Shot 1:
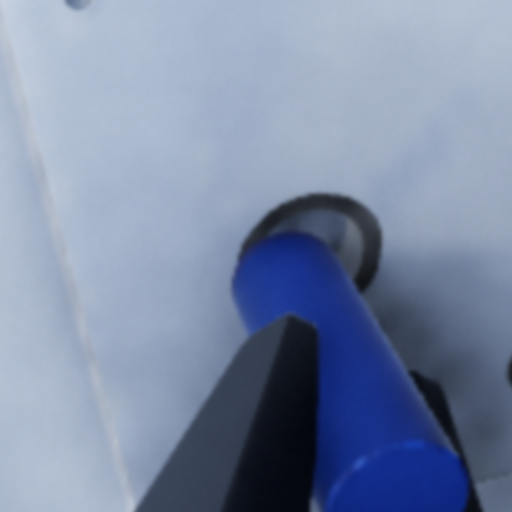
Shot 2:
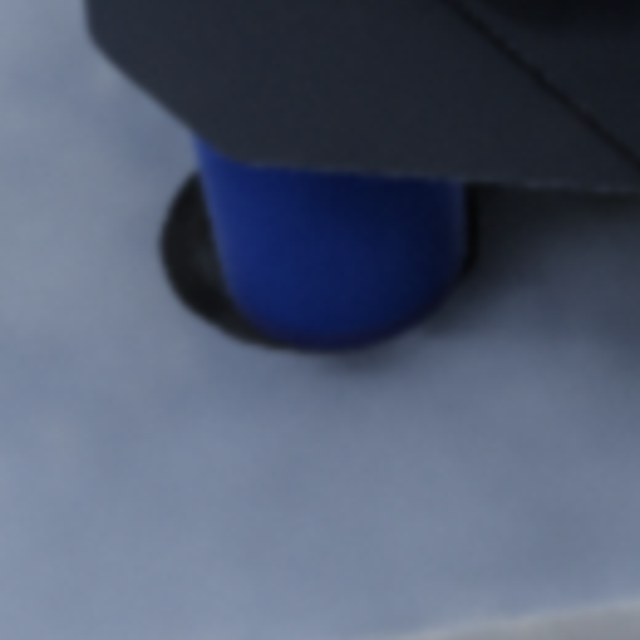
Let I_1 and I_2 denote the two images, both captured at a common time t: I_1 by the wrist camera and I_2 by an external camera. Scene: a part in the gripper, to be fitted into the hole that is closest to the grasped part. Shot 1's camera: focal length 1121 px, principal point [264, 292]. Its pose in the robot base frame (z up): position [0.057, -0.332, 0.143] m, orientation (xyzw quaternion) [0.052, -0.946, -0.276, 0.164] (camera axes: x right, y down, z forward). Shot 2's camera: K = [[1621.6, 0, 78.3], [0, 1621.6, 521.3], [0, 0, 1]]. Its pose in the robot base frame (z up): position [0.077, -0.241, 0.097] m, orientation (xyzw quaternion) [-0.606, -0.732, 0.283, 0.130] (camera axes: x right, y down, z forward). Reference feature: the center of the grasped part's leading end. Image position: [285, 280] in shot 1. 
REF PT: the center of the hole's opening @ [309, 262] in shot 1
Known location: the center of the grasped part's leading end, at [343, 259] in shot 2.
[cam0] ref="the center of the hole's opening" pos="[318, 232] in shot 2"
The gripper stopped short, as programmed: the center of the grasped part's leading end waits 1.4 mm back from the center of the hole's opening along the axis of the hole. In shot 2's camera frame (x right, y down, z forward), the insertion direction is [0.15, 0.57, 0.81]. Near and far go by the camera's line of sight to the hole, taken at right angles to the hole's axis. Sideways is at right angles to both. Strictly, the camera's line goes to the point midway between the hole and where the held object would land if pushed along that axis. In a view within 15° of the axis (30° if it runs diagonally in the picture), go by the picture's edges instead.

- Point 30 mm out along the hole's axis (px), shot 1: [387, 390]
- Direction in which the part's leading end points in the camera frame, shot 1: [-0.22, -0.49, 0.85]
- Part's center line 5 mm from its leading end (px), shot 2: [336, 208]
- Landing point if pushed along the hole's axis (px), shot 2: [343, 273]
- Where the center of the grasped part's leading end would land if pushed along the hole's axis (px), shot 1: [282, 275]
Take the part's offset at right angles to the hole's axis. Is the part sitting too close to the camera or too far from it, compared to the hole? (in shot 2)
Too close
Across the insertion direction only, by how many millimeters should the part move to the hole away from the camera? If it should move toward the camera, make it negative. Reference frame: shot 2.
+4.0 mm
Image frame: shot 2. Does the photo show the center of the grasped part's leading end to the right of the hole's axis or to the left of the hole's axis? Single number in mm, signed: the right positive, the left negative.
1.6
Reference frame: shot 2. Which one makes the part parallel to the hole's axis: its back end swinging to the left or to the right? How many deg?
Right, 4 degrees
